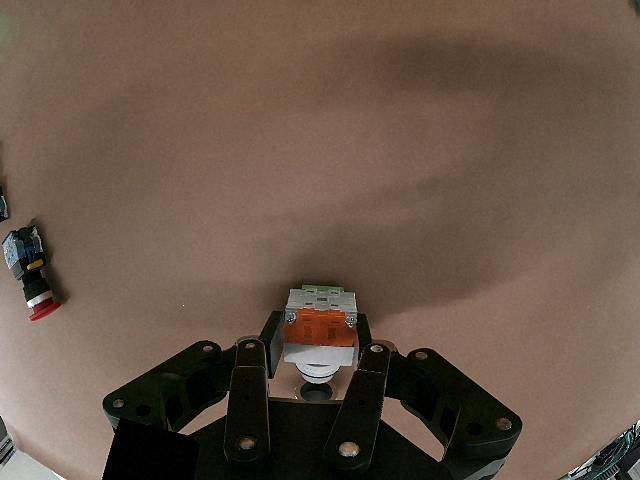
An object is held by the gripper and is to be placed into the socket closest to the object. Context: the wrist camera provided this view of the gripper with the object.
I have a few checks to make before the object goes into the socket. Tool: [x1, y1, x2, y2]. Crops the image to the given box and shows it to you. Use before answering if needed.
[250, 250, 420, 420]
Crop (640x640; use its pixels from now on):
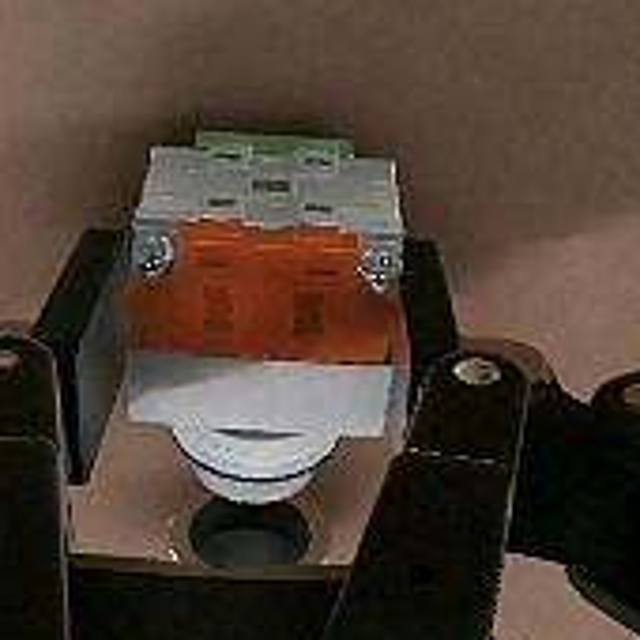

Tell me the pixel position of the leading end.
[253, 457]

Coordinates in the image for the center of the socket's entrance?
[250, 533]

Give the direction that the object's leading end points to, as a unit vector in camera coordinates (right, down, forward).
[-0.05, 0.93, 0.36]

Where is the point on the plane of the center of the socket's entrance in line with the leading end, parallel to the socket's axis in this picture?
[250, 525]

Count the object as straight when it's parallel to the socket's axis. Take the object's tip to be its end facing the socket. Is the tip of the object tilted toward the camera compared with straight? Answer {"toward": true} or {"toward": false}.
{"toward": false}

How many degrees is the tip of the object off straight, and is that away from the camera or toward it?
4°, away from the camera

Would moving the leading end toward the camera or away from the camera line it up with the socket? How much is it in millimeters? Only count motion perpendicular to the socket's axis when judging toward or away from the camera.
toward, 1.8 mm
